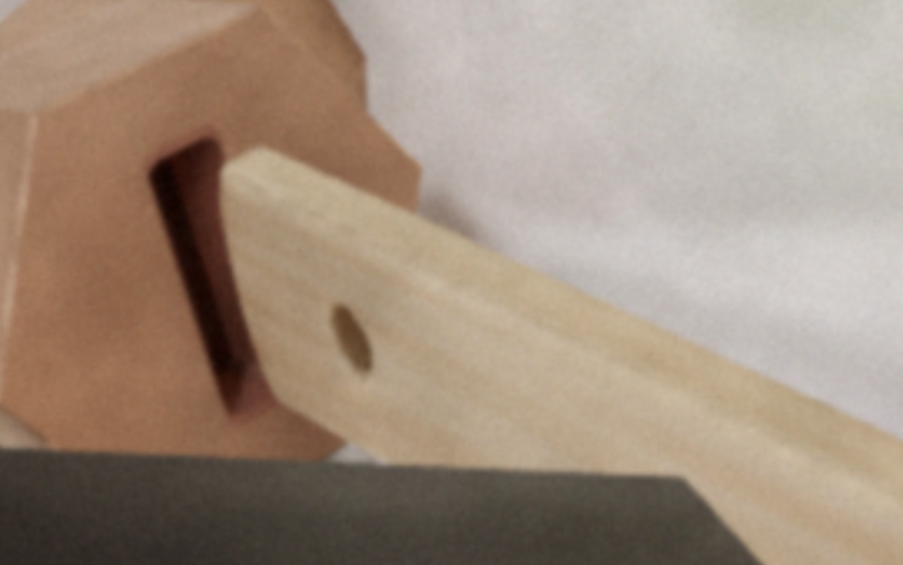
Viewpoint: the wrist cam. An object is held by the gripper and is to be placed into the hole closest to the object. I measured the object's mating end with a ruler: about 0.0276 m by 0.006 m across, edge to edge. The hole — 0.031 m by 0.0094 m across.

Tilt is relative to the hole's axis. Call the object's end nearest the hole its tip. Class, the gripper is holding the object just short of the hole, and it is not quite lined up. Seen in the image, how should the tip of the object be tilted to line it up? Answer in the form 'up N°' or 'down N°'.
down 7.9°
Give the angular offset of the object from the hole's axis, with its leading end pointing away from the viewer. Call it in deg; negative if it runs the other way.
0.9
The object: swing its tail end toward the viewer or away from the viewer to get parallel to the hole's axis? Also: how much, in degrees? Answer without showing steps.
Away, 0.9 degrees
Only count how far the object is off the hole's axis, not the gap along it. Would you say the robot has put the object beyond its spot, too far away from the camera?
No
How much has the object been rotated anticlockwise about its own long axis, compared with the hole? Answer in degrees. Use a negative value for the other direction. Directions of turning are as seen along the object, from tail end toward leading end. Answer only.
-1.2
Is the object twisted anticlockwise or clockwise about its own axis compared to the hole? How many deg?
Clockwise, 1.2 degrees
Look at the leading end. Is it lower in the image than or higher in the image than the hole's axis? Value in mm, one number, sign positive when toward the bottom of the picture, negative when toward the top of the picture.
-2.0
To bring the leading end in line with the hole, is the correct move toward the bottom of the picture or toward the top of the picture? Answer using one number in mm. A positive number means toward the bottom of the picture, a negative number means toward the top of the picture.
2.0
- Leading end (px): x=254, y=266
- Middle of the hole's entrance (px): x=222, y=278
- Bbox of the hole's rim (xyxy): [145, 131, 295, 421]
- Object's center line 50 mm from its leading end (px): x=554, y=423
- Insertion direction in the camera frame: [-0.61, -0.15, 0.78]
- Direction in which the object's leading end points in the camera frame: [-0.55, -0.28, 0.78]
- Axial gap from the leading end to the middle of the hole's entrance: 14.0 mm
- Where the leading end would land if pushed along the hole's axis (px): x=180, y=248
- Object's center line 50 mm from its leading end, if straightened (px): x=584, y=348
